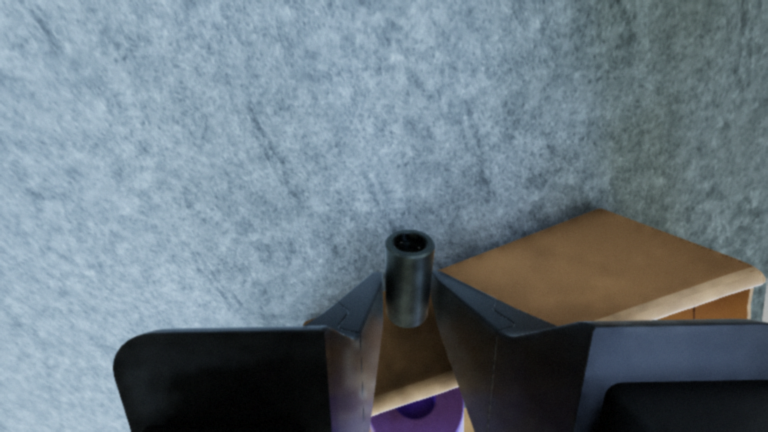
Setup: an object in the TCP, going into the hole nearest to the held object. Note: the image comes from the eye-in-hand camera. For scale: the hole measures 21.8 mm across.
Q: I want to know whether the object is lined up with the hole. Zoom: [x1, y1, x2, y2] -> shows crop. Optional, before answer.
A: [190, 122, 500, 432]
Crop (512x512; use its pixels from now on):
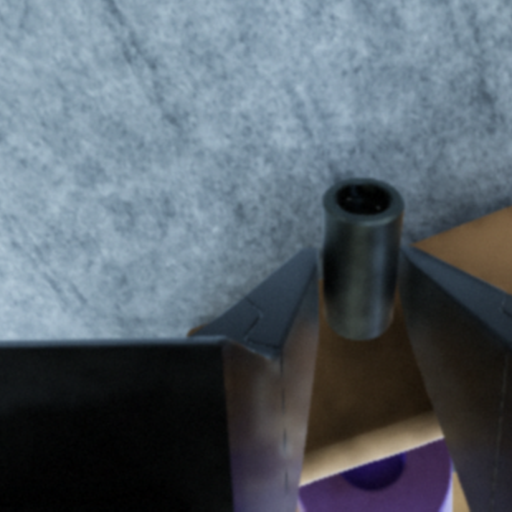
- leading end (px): (357, 311)
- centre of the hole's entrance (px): (369, 451)
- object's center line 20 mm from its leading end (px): (360, 253)
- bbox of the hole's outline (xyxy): [333, 417, 405, 490]
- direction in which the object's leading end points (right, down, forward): [0.01, 0.88, 0.48]
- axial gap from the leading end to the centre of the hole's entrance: 53 mm
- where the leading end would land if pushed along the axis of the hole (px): (371, 452)
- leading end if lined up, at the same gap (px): (355, 311)
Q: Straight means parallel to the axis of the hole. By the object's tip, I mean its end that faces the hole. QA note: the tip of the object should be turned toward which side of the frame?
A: Right
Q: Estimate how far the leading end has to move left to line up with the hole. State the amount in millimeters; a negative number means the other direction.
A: 1
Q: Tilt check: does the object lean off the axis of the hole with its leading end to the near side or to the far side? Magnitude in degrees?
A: 9 degrees to the far side
